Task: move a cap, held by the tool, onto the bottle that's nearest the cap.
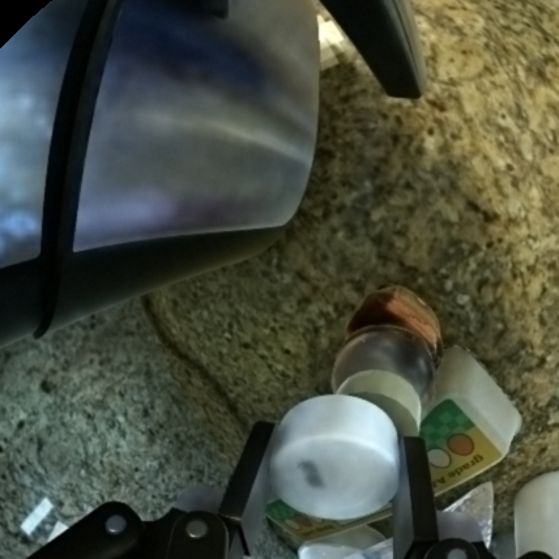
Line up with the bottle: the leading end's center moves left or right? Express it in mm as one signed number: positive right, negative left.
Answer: 9.7
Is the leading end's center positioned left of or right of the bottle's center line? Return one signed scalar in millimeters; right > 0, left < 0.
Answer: -9.7
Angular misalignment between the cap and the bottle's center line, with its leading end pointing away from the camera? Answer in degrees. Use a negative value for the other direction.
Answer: 4
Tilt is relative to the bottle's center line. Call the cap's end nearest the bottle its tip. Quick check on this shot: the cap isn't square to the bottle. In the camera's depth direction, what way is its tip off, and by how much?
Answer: Away from the camera, 4°
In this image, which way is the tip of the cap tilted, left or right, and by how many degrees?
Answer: Left, 13 degrees
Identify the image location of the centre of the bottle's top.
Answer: [370, 433]
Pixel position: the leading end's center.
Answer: [337, 443]
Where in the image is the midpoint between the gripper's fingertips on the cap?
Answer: [337, 449]
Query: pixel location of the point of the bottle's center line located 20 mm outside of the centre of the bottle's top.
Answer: [357, 472]
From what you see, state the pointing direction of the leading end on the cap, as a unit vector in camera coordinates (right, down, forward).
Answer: [0.11, -0.35, 0.93]
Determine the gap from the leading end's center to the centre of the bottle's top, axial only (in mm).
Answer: 9.5 mm
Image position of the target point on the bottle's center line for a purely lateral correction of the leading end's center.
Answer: [364, 450]
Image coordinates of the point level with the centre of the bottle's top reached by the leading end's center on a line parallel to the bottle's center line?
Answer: [344, 427]
